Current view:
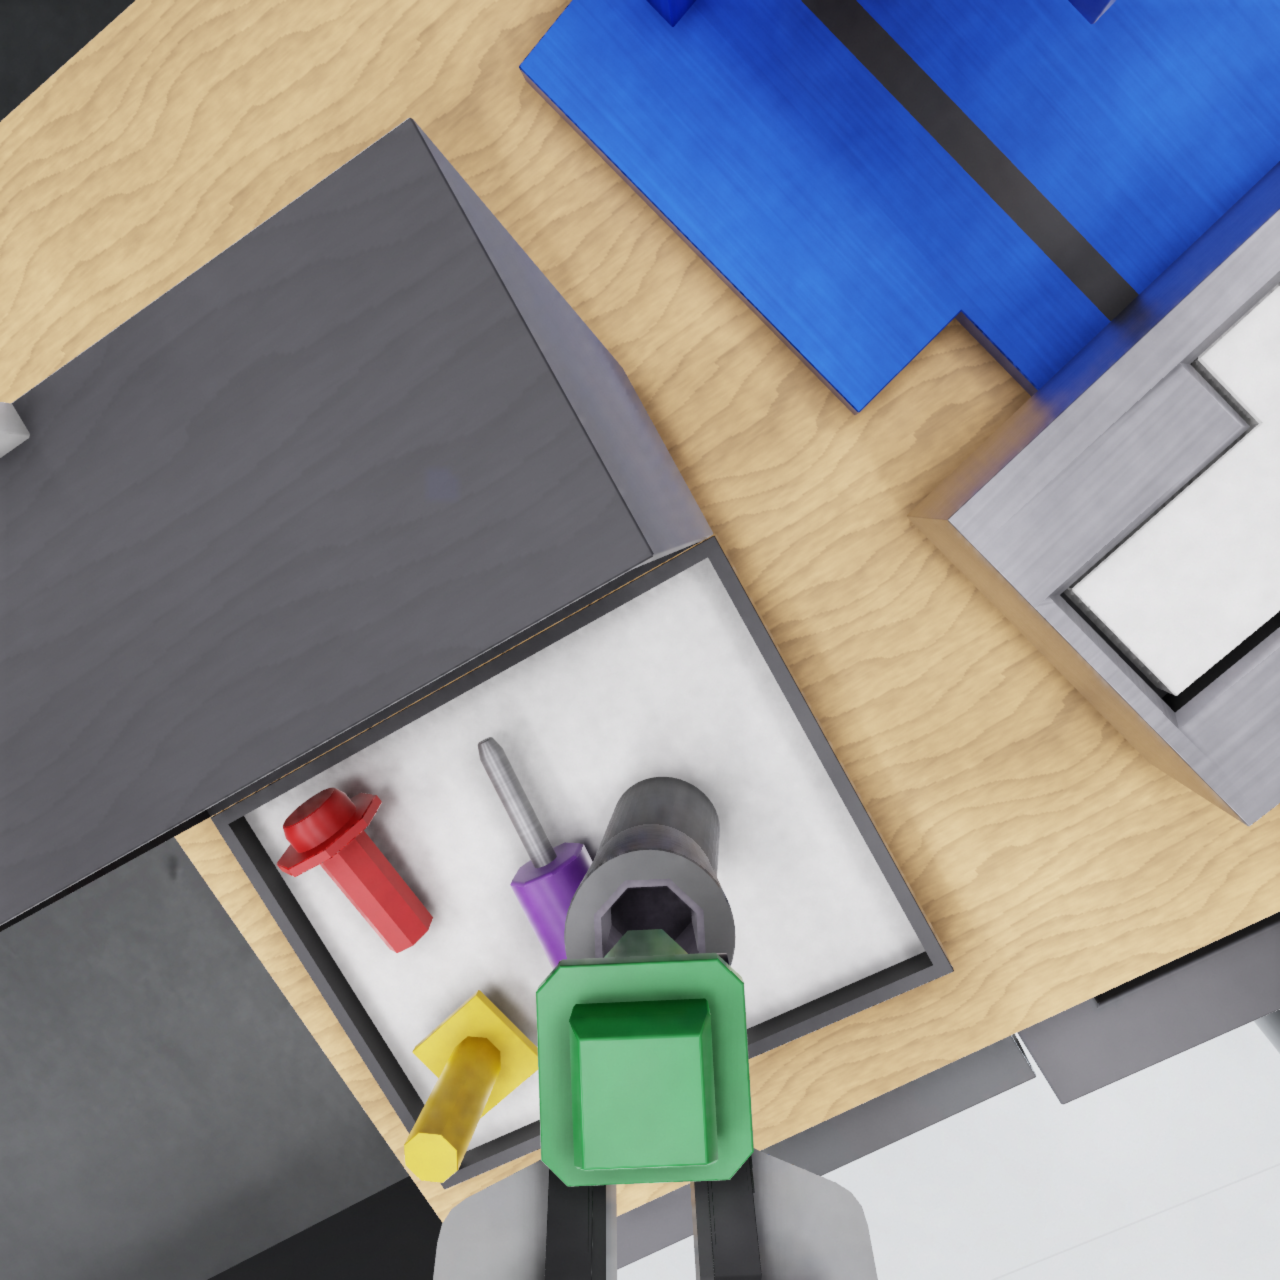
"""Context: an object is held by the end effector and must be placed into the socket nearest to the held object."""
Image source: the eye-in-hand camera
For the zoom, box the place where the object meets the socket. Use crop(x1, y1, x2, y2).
crop(520, 830, 810, 1120)
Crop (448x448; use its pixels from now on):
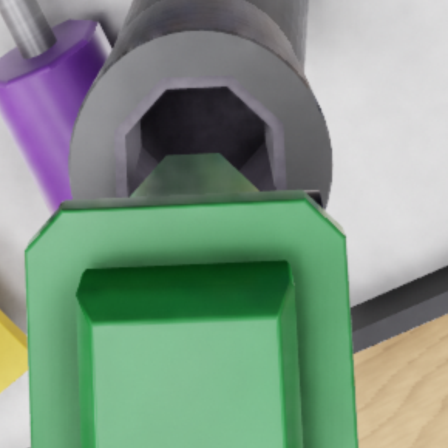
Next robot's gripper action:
Move the object 3.2 mm toward the top of the picture. Then guide it straight in.
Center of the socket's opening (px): [200, 163]
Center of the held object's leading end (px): [195, 219]
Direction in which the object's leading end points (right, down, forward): [0.02, 0.11, 0.99]
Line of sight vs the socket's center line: 12 degrees
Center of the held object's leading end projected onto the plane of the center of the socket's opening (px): [197, 194]
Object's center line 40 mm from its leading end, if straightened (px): [189, 368]
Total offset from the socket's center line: 3.2 mm
